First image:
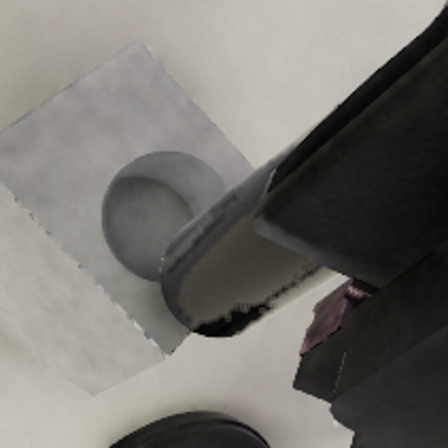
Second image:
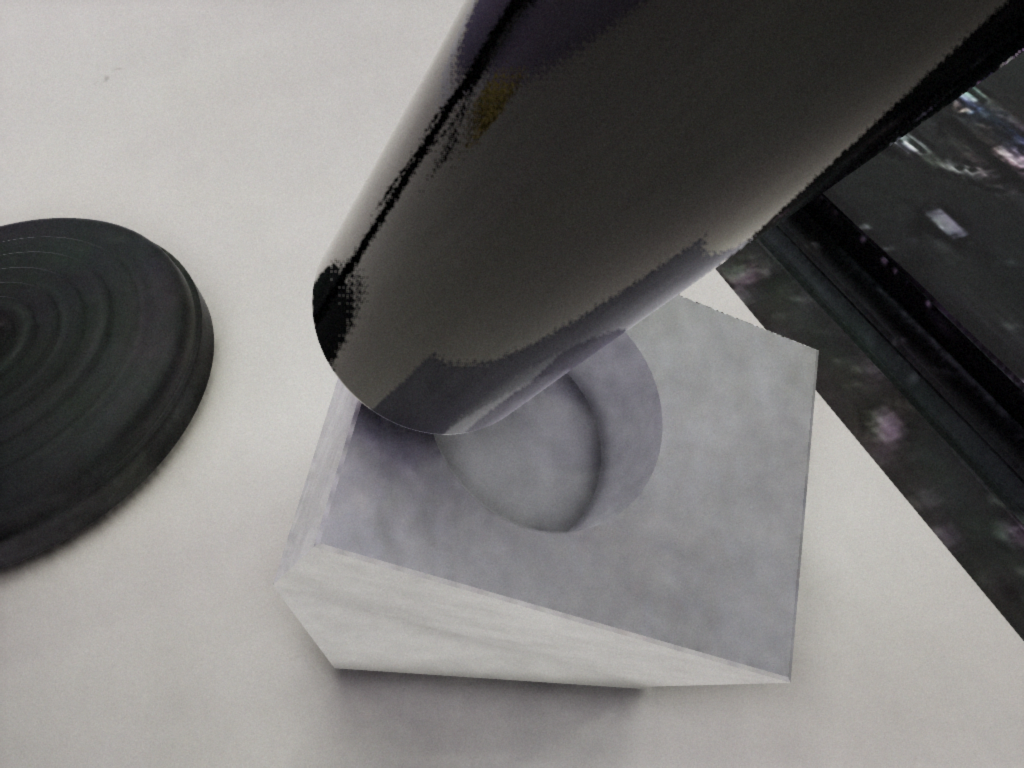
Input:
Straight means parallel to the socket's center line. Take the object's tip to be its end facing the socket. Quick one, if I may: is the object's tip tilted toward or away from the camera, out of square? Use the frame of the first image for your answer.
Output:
Away
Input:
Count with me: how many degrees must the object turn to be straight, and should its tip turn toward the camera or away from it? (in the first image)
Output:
3 degrees, toward the camera.
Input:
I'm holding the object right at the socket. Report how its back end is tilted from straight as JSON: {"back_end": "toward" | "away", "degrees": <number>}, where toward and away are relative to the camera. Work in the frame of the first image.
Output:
{"back_end": "toward", "degrees": 3}
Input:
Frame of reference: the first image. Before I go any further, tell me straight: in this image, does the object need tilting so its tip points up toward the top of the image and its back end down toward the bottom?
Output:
Yes
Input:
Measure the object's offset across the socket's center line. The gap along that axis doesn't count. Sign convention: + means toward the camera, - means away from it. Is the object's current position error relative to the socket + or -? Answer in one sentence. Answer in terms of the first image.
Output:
The error is -.
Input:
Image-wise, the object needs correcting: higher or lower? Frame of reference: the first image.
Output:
Higher
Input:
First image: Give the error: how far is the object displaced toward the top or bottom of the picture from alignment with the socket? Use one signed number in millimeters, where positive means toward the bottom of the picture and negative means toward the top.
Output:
+22.8 mm
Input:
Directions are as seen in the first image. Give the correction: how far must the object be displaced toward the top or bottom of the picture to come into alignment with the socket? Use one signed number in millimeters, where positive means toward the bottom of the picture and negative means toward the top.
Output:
-22.8 mm
